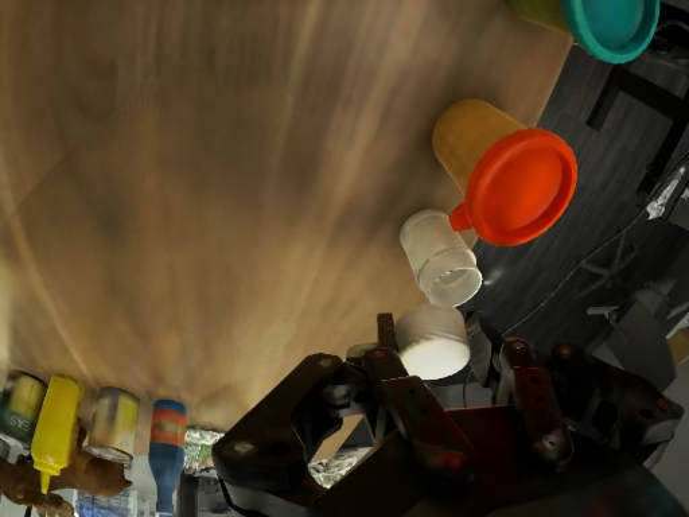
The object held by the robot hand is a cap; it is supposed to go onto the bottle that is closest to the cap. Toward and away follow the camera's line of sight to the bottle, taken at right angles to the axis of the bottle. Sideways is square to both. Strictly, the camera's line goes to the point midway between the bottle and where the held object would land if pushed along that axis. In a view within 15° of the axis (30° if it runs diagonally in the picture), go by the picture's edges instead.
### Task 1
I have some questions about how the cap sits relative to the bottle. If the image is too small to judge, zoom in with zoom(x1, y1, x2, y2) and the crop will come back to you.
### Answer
zoom(290, 180, 540, 430)
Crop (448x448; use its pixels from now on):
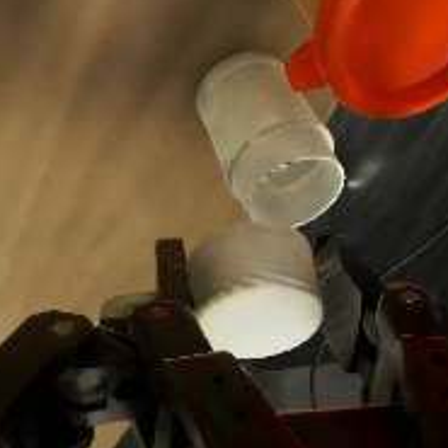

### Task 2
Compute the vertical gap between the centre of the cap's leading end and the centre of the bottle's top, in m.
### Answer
0.016 m

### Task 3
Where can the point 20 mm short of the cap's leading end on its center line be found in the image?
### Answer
(259, 327)

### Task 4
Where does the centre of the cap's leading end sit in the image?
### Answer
(249, 263)

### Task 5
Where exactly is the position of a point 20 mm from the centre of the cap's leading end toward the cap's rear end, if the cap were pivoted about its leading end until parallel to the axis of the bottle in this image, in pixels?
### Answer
(273, 327)

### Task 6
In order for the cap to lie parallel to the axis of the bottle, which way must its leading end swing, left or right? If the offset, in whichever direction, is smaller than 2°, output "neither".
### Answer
Left

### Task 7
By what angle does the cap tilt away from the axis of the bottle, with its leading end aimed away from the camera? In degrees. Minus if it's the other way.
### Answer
+6.7

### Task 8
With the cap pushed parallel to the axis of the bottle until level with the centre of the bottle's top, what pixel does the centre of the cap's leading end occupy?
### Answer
(231, 218)

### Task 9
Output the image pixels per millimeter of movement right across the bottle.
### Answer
3.6

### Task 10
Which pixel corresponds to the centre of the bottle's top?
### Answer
(296, 195)

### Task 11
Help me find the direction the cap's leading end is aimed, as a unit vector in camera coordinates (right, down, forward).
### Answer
[0.03, -0.65, 0.76]

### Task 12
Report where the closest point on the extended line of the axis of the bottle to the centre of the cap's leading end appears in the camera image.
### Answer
(317, 238)
